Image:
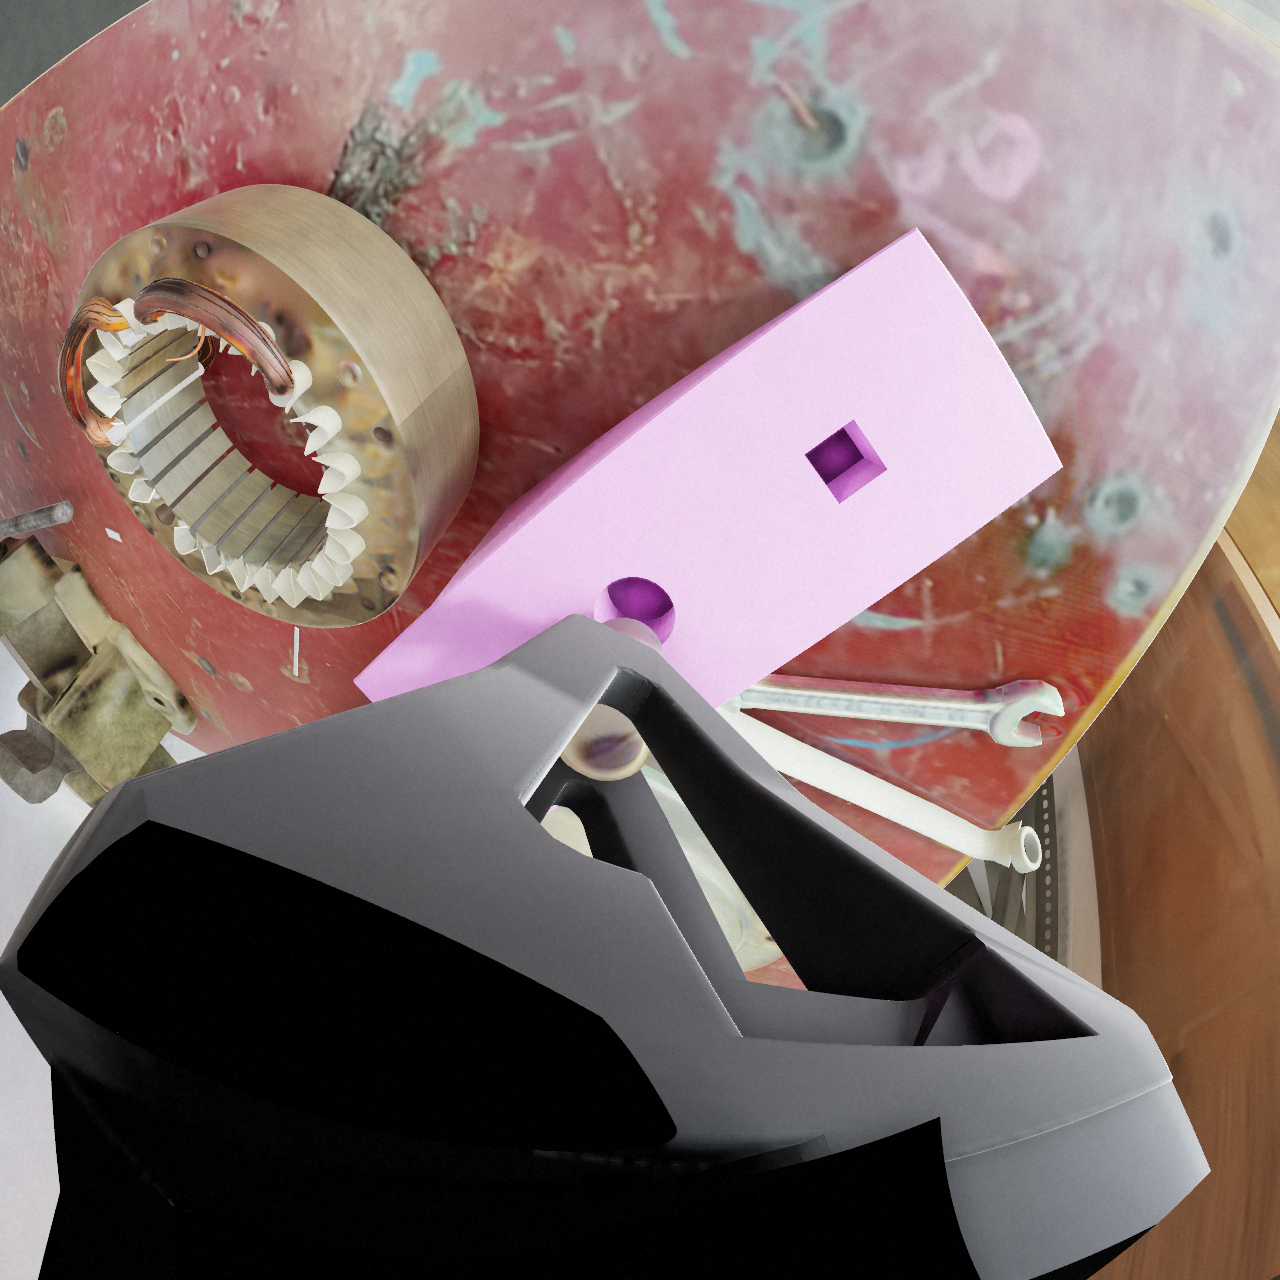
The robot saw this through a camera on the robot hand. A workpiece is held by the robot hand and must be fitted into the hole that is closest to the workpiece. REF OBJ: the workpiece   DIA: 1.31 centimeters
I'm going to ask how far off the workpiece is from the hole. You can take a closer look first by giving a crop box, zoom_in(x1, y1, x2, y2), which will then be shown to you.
zoom_in(480, 510, 740, 770)
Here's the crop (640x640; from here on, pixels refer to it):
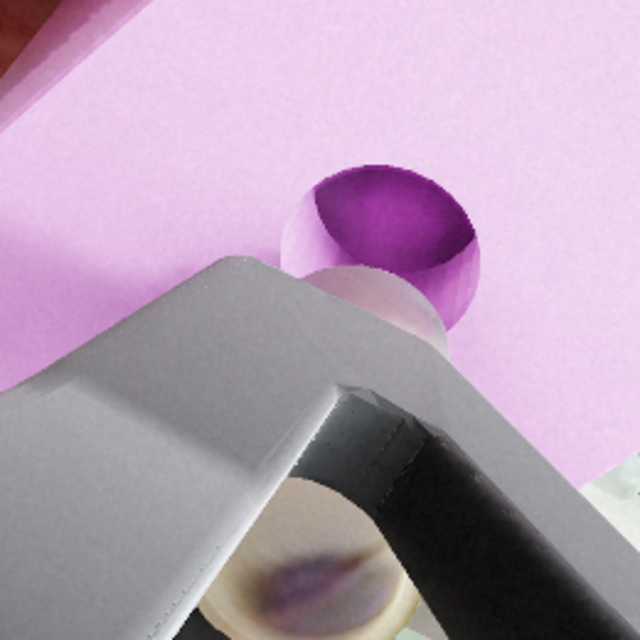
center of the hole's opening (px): (379, 261)
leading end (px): (354, 353)
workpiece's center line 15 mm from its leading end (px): (328, 459)
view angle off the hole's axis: 21.9°
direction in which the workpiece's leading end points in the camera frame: [0.08, -0.40, 0.91]
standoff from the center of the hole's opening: 7.5 mm
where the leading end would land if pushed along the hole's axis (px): (366, 310)
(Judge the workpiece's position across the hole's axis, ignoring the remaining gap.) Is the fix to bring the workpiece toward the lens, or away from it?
Toward the lens, 4.0 mm.
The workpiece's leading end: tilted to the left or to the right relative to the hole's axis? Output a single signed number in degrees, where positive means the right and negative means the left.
-1.2
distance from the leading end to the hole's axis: 4.0 mm
